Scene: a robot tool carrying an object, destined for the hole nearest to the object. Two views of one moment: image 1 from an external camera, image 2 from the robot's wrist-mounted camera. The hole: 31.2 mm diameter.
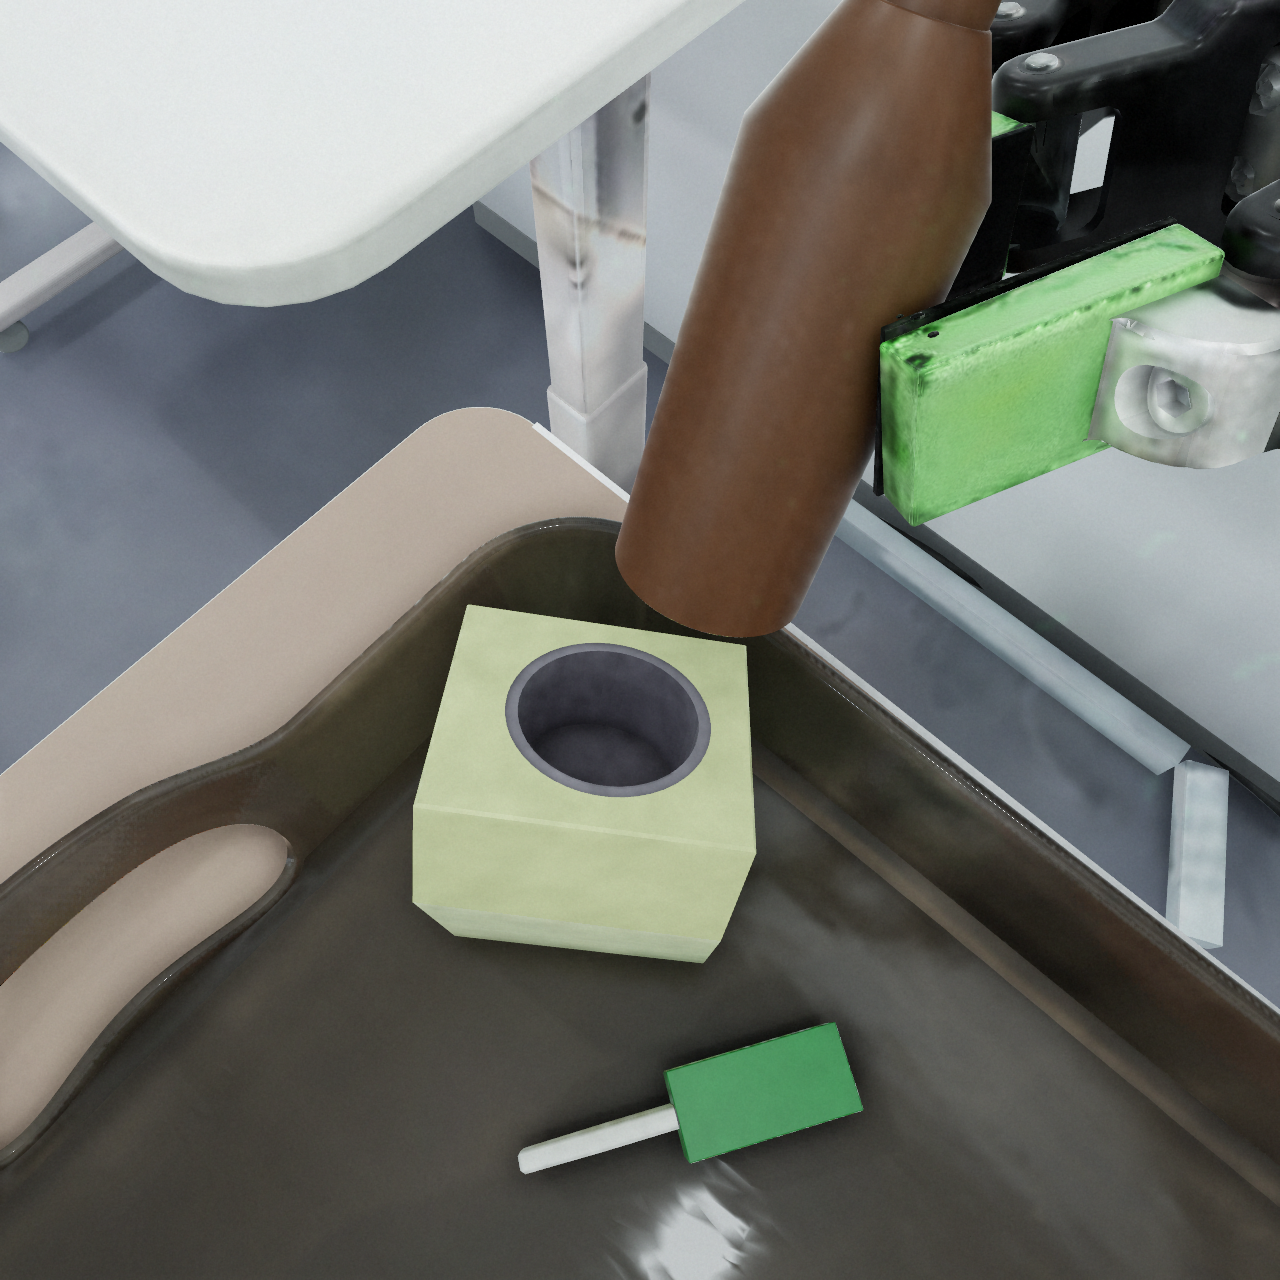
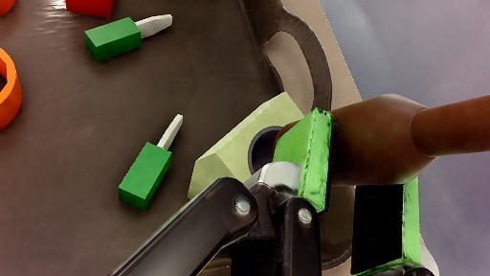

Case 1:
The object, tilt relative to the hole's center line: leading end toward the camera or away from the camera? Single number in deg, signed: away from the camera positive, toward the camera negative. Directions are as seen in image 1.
-2
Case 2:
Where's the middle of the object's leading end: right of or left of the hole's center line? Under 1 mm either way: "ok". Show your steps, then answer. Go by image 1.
Leading end at (708, 572), hole at (609, 714)
Gap along the axis ≈ 36.8 mm
Pushed straight in, it lands at (664, 740)
Its miss has a component of 59.8 px right
Scale that way ≈ 5.87 px/mm
Offset = 59.8 / 5.87 = 10.2 mm
Answer: right
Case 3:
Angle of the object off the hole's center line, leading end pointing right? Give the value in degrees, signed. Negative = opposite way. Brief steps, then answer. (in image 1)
Leading end at (708, 572)
50 mm back along its center line: (839, 228)
If it were straight, that would be at (800, 224)
The difference has a component of 40.7 px right
At about 8.99 px/mm, that's 40.7 / 8.99 = 4.5 mm
Its rear end leans asin(4.5 / 50) = 5° that way, so its leading end points left
Answer: -5
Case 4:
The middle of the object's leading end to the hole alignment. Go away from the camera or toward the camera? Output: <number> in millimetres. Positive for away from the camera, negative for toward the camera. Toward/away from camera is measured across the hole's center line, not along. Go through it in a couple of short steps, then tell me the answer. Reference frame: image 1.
Image 1: leading end at (708, 572), hole at (609, 714)
Image 2: leading end at (302, 153), hole at (279, 160)
Let g be the gap along the axis, d the offset away from image 1's camera, and s the offset to the right in image 1
s ≈ 10.2 mm
In image 1 it looks 22.8 mm out along the axis: 0.69 g + 0.73 d - 0.03 s = 22.8
In image 2 it looks 0.1 mm across the axis (down is positive): 0.96 d + 0.29 s = 0.1
Solving: g = 36.6 mm, d = -3.0 mm
Answer: 3.0
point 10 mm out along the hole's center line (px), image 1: (617, 673)
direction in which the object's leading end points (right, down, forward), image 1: [-0.25, 0.73, 0.64]
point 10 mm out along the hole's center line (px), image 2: (289, 157)
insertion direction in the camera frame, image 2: [-0.43, 0.19, 0.88]
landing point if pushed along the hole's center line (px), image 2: (261, 166)
